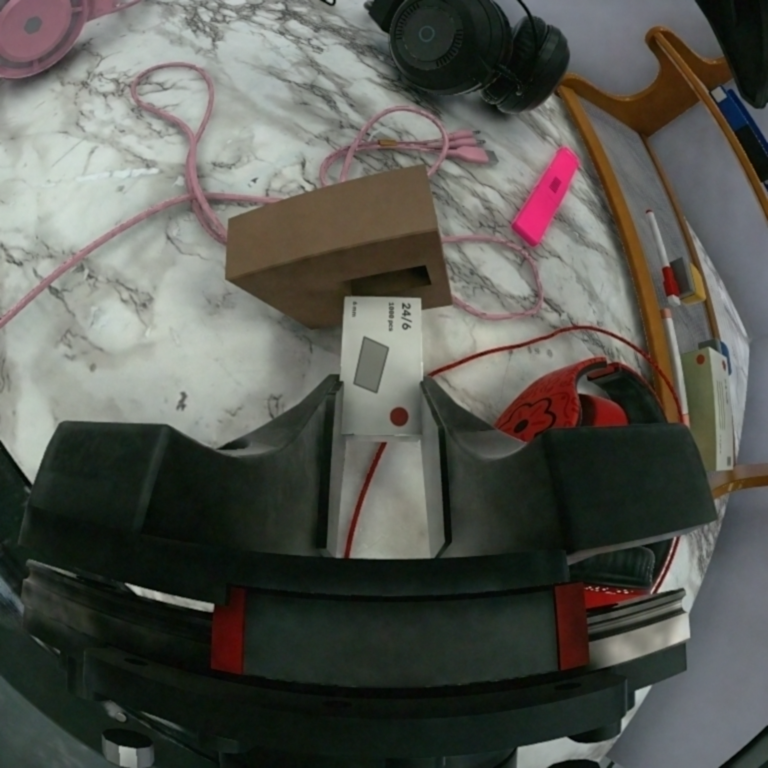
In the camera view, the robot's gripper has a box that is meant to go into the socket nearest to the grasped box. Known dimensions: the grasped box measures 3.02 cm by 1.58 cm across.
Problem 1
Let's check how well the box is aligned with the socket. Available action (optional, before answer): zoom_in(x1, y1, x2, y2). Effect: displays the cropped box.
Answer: zoom_in(240, 200, 520, 480)
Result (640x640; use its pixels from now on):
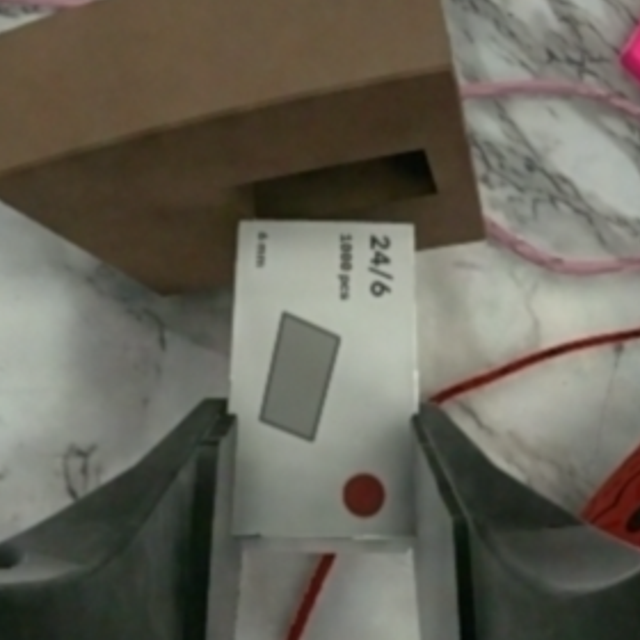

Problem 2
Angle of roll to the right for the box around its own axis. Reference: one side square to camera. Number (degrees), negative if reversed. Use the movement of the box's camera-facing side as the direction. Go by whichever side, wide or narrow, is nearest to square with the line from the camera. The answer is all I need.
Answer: 0

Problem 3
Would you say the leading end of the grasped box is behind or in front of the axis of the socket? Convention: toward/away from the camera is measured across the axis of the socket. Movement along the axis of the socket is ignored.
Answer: behind

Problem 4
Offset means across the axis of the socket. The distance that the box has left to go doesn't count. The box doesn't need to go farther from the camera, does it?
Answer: No, it doesn't.

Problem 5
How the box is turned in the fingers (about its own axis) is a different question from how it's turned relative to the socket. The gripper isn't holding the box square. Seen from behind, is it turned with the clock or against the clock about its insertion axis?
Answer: It's turned with the clock.

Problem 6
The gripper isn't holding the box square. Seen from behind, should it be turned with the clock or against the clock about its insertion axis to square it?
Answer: It should be turned against the clock.

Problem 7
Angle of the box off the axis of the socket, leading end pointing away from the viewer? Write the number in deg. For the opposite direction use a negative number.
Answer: 9

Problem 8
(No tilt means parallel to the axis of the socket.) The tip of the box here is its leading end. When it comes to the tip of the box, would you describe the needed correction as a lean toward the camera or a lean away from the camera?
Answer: Toward

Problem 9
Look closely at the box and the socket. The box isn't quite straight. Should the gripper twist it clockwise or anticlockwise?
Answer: anticlockwise

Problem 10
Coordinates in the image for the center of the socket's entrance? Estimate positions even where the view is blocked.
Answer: (332, 190)

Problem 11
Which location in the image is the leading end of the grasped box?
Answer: (325, 242)

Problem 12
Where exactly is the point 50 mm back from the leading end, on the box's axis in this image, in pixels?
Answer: (320, 517)

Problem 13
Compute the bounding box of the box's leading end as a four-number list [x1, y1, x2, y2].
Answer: [239, 219, 413, 264]

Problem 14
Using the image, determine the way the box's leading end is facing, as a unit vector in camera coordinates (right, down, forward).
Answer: [0.02, -0.96, 0.29]

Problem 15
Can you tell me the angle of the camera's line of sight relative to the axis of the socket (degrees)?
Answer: 67°

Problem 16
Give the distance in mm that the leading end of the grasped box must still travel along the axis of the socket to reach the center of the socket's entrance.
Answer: 5.7 mm

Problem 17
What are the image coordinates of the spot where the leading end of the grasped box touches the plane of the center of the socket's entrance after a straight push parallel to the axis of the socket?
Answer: (322, 213)

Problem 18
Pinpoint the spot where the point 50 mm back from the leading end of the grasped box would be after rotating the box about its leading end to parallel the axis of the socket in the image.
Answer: (356, 520)

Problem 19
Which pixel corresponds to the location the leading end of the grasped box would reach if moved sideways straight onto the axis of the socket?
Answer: (336, 220)

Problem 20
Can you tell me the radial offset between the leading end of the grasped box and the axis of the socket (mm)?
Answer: 10.6 mm
